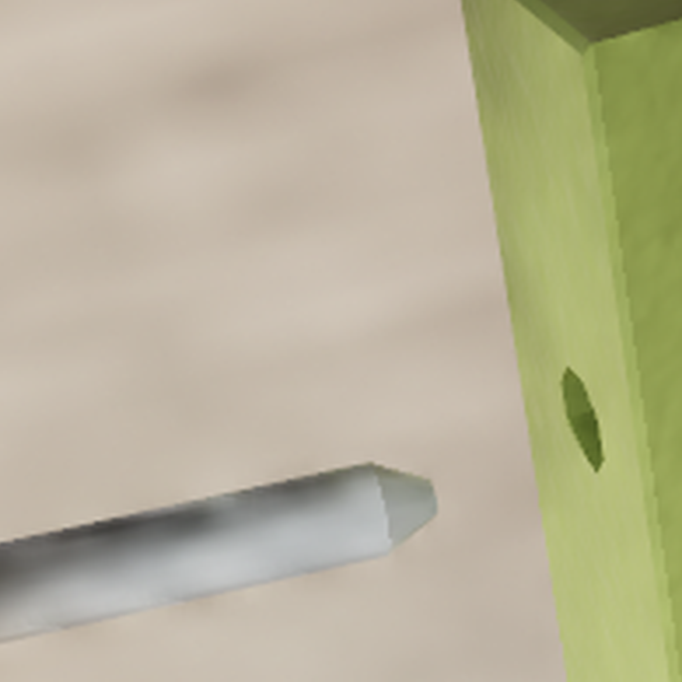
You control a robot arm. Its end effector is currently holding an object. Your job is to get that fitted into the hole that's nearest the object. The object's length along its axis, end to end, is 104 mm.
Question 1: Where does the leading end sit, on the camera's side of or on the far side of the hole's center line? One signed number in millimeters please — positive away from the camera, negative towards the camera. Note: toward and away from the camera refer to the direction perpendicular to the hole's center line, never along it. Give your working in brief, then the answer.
Leading end at [433, 496], hole at [582, 419]
Gap along the axis ≈ 9.5 mm
Pushed straight in, it lands at [597, 448]
Its miss has a component of 6.3 px towards the camera
Scale that way ≈ 4.83 px/mm
Offset = 6.3 / 4.83 = 1.3 mm
Answer: -1.3
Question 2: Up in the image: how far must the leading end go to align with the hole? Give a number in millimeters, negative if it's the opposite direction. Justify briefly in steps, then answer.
Leading end at [433, 496], hole at [582, 419]
Gap along the axis ≈ 9.5 mm
Pushed straight in, it lands at [597, 448]
Its miss has a component of 31.5 px down in the image
Scale that way ≈ 18.24 px/mm
Offset = 31.5 / 18.24 = 1.7 mm
Answer: 1.7
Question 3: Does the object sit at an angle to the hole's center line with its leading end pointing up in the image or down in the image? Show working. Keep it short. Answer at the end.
Leading end at [433, 496]
20 mm back along its center line: [73, 577]
If it were straight, that would be at [81, 601]
The difference has a component of 25.2 px up in the image
At about 18.7 px/mm, that's 25.2 / 18.7 = 1.3 mm
Its back end leans asin(1.3 / 20) = 4° that way, so its leading end points down in the image
Answer: Down
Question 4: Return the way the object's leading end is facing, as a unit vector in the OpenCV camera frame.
[0.97, -0.21, 0.10]
